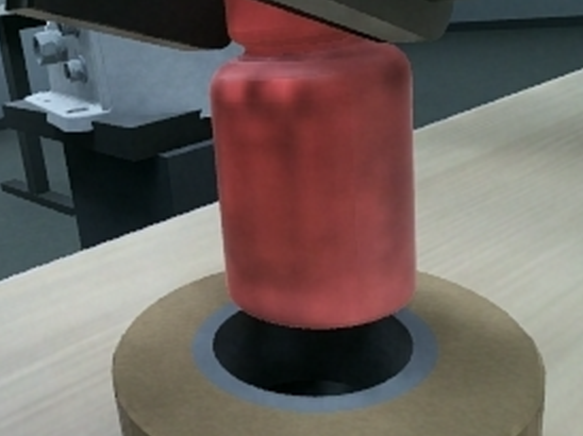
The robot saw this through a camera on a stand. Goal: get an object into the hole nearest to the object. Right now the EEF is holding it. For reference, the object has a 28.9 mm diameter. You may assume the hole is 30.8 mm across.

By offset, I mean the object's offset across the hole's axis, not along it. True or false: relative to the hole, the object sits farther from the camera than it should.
True
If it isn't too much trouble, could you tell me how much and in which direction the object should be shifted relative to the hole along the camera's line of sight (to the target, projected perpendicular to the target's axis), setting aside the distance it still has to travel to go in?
3.0 mm toward the camera
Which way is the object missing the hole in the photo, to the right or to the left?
It's missing it to the right.
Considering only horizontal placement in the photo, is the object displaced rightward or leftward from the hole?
It's displaced rightward.
